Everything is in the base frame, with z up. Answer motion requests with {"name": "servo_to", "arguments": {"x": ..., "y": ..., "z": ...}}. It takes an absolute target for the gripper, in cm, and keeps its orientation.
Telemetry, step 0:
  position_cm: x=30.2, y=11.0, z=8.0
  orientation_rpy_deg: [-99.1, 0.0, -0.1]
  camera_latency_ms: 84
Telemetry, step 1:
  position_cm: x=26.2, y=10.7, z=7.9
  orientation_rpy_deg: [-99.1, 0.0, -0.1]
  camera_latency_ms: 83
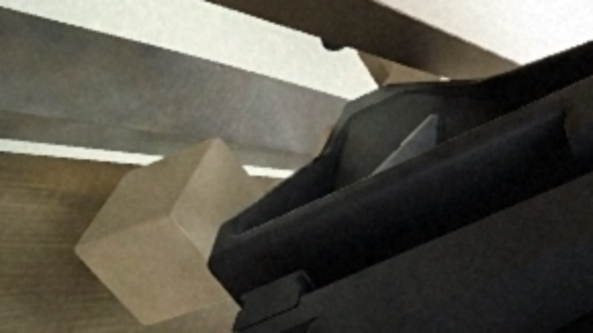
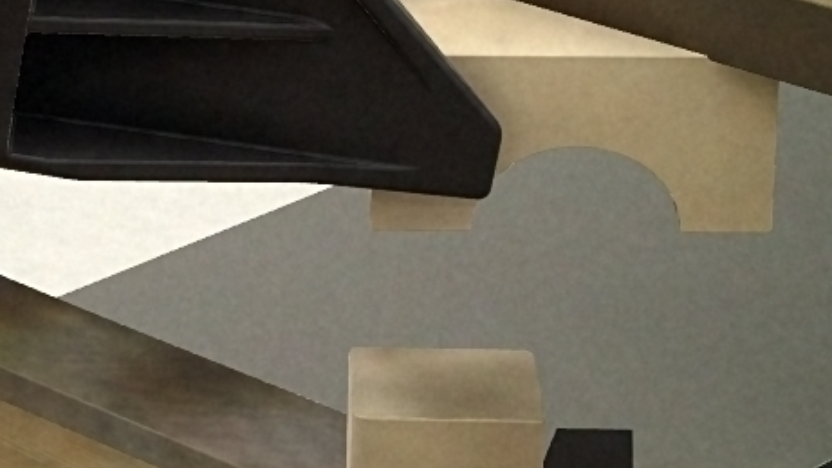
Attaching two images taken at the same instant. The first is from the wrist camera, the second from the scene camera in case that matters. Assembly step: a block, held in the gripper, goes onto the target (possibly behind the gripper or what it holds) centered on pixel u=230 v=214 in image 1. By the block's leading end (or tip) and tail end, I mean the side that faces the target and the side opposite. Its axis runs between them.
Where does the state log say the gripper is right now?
x=26.2, y=10.7, z=7.9
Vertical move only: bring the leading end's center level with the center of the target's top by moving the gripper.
{"name": "servo_to", "arguments": {"x": 26.2, "y": 10.7, "z": 4.6}}
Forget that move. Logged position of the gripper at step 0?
x=30.2, y=11.0, z=8.0
